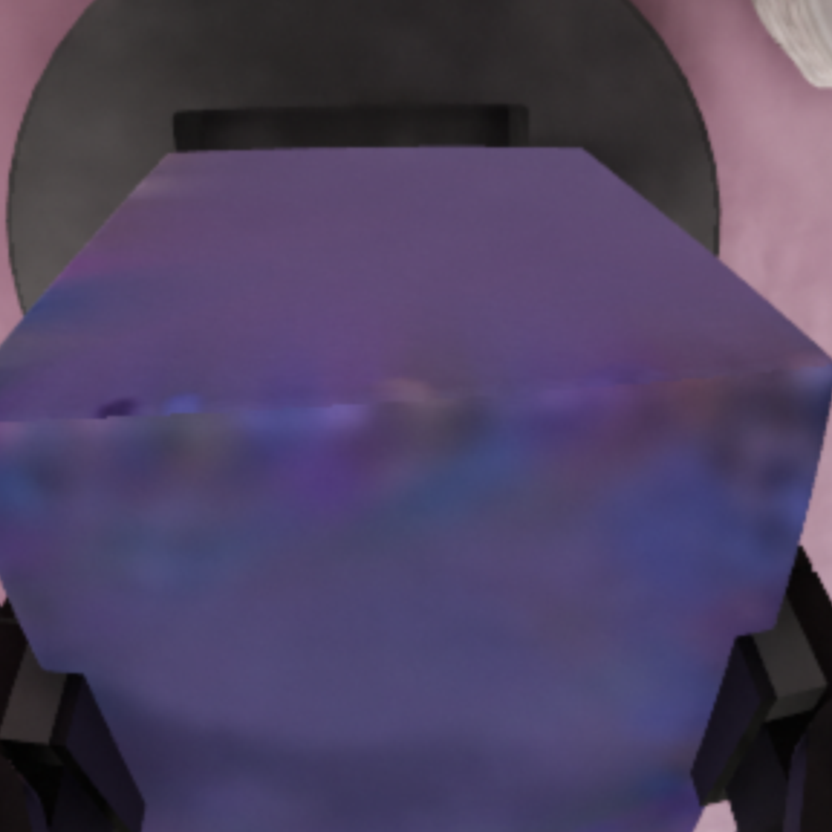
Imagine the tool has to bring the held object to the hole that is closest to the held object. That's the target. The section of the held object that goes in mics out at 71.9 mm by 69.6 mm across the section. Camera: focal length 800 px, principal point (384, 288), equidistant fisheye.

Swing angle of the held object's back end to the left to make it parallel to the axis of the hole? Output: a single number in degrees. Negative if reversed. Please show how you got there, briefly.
Leading end at (385, 354)
50 mm back along its center line: (393, 544)
If it were straight, that would be at (389, 573)
The difference has a component of 2.5 px to the right
At about 8.51 px/mm, that's 2.5 / 8.51 = 0.3 mm
Its back end leans asin(0.3 / 50) = 0° that way
Answer: 0
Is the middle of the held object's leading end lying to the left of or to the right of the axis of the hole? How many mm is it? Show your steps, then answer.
Leading end at (385, 354), hole at (361, 280)
Gap along the axis ≈ 34.5 mm
Pushed straight in, it lands at (384, 266)
Its miss has a component of 23.1 px to the right
Scale that way ≈ 4.78 px/mm
Offset = 23.1 / 4.78 = 4.8 mm
Answer: Right, 4.8 mm
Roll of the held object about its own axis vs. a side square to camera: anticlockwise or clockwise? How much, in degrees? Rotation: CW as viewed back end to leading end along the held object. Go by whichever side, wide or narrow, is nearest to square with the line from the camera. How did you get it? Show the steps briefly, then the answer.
Across its leading end, its midline runs from (186, 356) to (583, 349)
Square to the camera, that would run from (187, 360) to (584, 344)
So it's rolled about 1° clockwise
Answer: Clockwise, 1°
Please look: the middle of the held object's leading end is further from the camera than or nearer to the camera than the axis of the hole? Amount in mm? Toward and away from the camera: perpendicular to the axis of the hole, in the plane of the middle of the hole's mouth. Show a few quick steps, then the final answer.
Leading end at (385, 354), hole at (361, 280)
Gap along the axis ≈ 34.5 mm
Pushed straight in, it lands at (384, 266)
Its miss has a component of 13.9 px nearer to the camera
Scale that way ≈ 4.3 px/mm
Offset = 13.9 / 4.3 = 3.2 mm
Answer: Nearer, 3.2 mm
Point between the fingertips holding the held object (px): (401, 535)
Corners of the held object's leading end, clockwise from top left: (165, 151), (599, 145), (564, 513), (210, 520)
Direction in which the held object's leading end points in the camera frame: [-0.02, -0.37, 0.93]
